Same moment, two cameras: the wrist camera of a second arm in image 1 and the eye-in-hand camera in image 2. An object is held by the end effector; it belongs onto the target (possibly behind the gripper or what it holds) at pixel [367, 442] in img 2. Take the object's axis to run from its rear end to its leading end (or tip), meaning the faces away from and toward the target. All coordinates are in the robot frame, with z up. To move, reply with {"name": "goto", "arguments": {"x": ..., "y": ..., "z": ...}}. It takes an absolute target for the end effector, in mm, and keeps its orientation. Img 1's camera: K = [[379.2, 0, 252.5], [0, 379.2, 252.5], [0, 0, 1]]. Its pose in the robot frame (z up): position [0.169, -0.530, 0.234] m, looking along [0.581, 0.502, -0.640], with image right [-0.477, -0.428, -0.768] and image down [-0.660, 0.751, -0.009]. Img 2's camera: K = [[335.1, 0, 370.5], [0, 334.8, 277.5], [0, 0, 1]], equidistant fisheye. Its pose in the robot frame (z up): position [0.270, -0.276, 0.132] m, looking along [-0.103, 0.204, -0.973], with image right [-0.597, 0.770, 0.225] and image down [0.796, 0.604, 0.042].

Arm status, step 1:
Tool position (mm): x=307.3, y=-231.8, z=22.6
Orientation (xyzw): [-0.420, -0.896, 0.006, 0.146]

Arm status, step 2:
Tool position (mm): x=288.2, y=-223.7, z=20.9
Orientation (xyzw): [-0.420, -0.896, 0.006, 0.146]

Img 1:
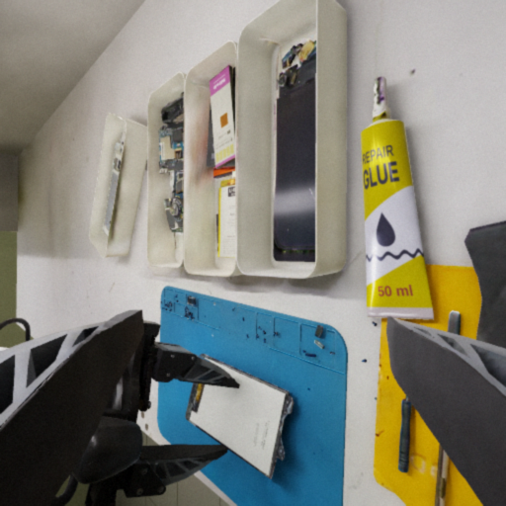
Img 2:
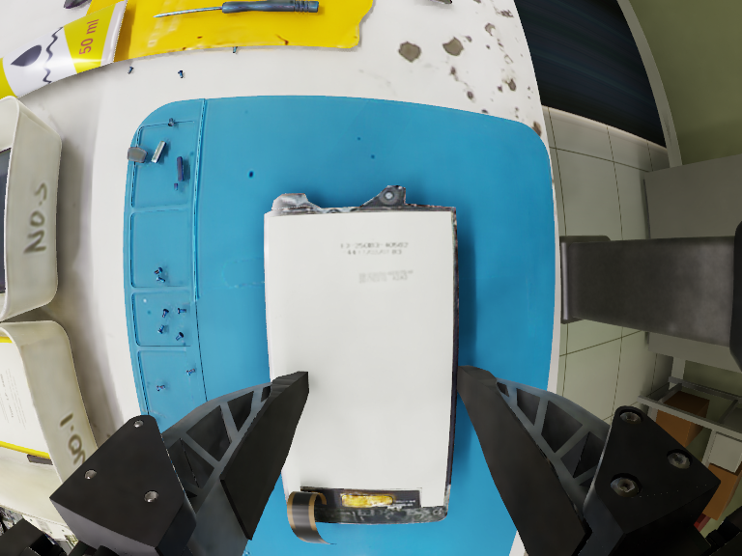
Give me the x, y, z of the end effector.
x=288.2, y=-223.7, z=20.9

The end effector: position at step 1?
x=307.3, y=-231.8, z=22.6

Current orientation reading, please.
[-0.420, -0.896, 0.006, 0.146]

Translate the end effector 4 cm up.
{"name": "goto", "arguments": {"x": 288.2, "y": -223.7, "z": 60.9}}
